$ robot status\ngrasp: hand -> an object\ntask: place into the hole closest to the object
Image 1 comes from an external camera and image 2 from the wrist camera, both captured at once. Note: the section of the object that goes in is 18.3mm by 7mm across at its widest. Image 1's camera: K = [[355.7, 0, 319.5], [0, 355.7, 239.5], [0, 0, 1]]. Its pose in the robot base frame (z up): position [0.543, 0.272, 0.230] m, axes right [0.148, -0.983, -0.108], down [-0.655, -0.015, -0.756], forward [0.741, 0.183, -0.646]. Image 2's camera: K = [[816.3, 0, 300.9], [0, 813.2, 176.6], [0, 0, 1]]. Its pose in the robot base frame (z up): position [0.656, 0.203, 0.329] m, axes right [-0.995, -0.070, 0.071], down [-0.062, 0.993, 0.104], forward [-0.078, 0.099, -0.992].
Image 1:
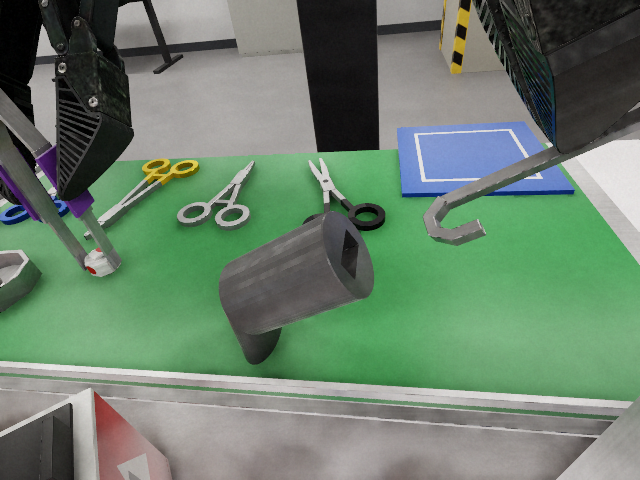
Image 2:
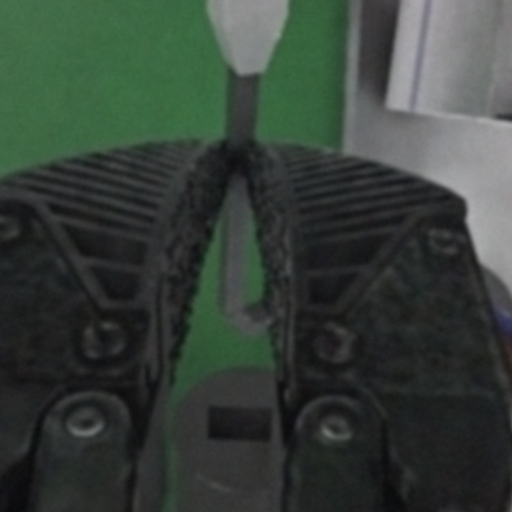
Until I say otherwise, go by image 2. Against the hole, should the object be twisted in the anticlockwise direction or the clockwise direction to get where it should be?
clockwise

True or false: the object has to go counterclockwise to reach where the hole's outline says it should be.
False.

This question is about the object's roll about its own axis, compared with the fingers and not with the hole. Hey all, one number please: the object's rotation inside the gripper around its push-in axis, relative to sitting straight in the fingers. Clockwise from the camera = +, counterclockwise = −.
-26.2°

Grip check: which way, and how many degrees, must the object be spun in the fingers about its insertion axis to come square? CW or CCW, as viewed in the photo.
CW 26.2°

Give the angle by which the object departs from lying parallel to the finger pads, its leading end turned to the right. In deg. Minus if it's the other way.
-1.6

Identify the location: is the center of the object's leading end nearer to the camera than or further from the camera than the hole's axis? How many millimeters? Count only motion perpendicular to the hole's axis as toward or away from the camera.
4 mm further

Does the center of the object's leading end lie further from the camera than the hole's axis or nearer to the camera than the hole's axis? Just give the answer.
further
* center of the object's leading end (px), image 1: (428, 228)
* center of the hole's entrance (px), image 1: (350, 253)
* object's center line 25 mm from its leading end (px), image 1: (498, 200)
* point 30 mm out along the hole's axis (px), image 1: (418, 224)
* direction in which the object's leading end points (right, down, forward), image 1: [-0.79, 0.37, 0.48]
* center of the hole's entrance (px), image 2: (248, 423)
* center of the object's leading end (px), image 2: (256, 324)
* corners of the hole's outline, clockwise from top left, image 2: (207, 405), (291, 409), (291, 442), (204, 439)
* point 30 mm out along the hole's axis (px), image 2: (256, 342)
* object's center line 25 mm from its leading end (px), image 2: (263, 243)
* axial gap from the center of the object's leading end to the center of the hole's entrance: 32 mm
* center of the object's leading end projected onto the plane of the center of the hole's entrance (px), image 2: (248, 412)
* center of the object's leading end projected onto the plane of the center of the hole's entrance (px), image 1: (355, 258)

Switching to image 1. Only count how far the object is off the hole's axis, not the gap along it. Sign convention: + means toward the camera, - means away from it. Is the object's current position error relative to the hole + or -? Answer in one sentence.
The error is -.

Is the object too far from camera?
Yes
